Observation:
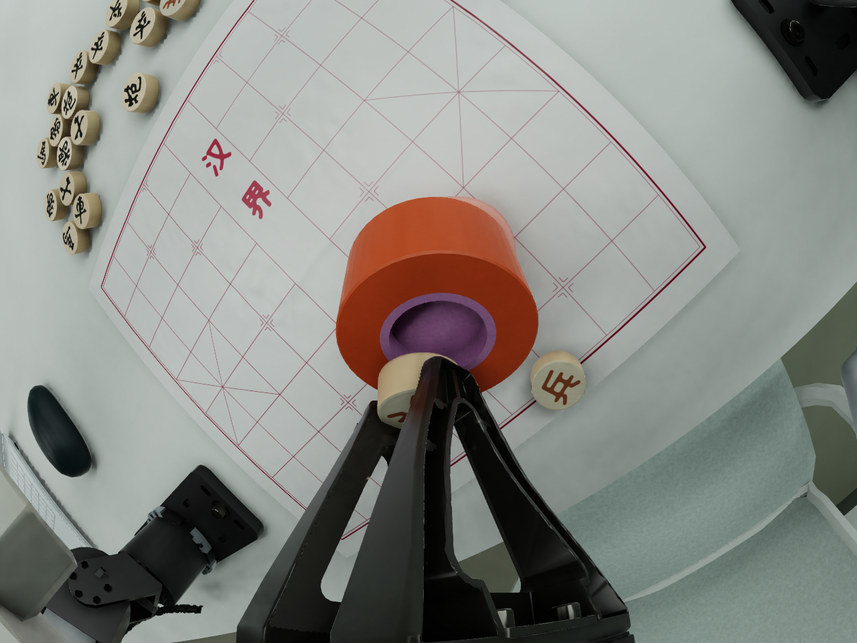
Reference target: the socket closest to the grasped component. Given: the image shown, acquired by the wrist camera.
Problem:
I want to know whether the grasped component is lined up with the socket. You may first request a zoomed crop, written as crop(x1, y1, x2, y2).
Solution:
crop(300, 250, 520, 470)
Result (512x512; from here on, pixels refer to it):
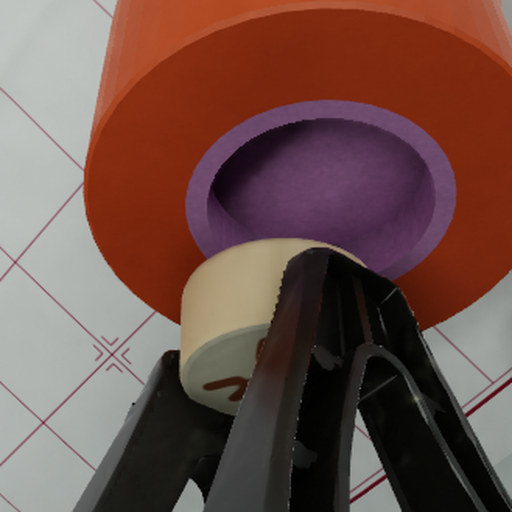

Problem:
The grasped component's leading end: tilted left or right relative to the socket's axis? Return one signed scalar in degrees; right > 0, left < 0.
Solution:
0

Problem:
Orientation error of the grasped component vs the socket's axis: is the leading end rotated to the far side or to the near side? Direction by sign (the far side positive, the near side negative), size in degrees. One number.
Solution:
-6

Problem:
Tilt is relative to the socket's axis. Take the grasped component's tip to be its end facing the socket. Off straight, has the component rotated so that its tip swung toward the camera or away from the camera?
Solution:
Toward the camera

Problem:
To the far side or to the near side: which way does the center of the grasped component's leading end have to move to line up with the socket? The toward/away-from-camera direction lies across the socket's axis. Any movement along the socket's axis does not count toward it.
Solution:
near side

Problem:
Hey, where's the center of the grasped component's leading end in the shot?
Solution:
[280, 295]

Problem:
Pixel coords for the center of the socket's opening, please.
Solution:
[321, 209]

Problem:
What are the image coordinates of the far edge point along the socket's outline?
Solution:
[325, 285]

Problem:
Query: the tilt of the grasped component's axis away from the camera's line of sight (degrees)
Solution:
54°

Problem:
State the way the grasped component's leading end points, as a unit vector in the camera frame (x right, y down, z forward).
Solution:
[-0.05, -0.73, 0.68]

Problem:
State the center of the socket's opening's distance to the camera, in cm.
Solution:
11.7 cm

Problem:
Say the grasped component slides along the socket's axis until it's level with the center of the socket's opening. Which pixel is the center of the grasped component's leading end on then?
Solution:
[279, 277]
